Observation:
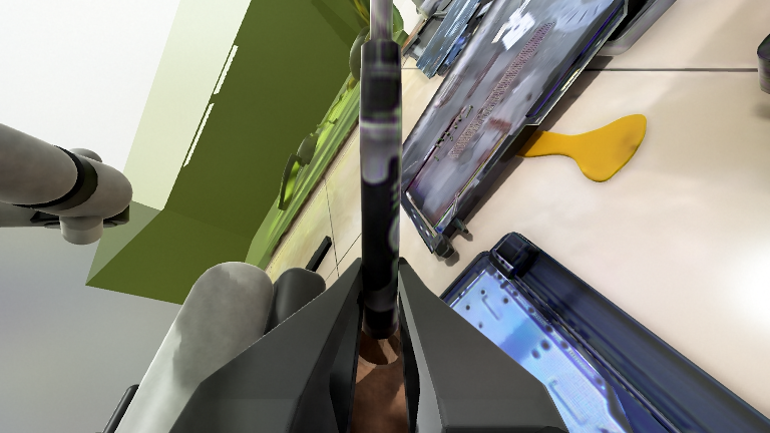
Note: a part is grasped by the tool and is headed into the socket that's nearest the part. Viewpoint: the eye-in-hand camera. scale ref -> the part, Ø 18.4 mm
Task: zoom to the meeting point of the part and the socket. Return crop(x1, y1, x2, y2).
crop(230, 193, 470, 433)
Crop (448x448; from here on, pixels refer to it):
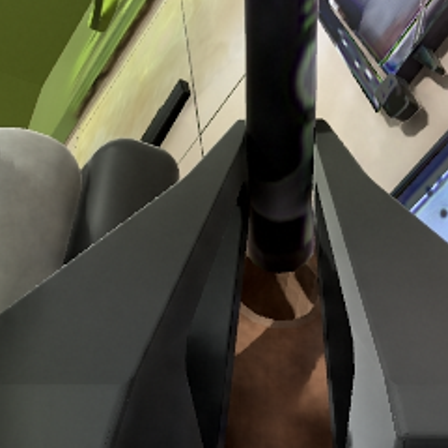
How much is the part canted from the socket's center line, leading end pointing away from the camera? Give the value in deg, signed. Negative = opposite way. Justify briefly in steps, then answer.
If it were straight, the part would be seen about 50° from end-on
It's seen about 41° from end-on
Its rear end leans 50 - 41 = 9° closer to the camera, so its leading end points farther from the camera
Final answer: 9
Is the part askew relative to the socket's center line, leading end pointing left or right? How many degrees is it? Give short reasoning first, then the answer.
Leading end at (280, 247)
50 mm back along its center line: (280, 86)
If it were straight, that would be at (314, 76)
The difference has a component of 30.1 px left
At about 4.29 px/mm, that's 30.1 / 4.29 = 7.0 mm
Its rear end leans asin(7.0 / 50) = 8° that way, so its leading end points right
Final answer: right, 8°
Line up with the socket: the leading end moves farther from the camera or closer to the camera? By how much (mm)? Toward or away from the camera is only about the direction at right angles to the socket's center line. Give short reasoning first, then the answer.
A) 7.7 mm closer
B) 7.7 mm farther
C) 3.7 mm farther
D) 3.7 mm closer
Leading end at (280, 247), socket at (276, 282)
Gap along the axis ≈ 8.2 mm
Pushed straight in, it lands at (275, 271)
Its miss has a component of 10.4 px farther from the camera
Scale that way ≈ 2.82 px/mm
Offset = 10.4 / 2.82 = 3.7 mm
Final answer: D
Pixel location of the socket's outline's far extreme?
(282, 251)
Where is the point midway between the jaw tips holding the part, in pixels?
(281, 138)
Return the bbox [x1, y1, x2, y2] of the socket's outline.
[233, 250, 319, 320]
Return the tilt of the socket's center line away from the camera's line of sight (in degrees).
46°
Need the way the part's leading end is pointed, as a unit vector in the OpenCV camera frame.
[-0.01, 0.91, 0.42]
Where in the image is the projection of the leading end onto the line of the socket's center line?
(281, 257)
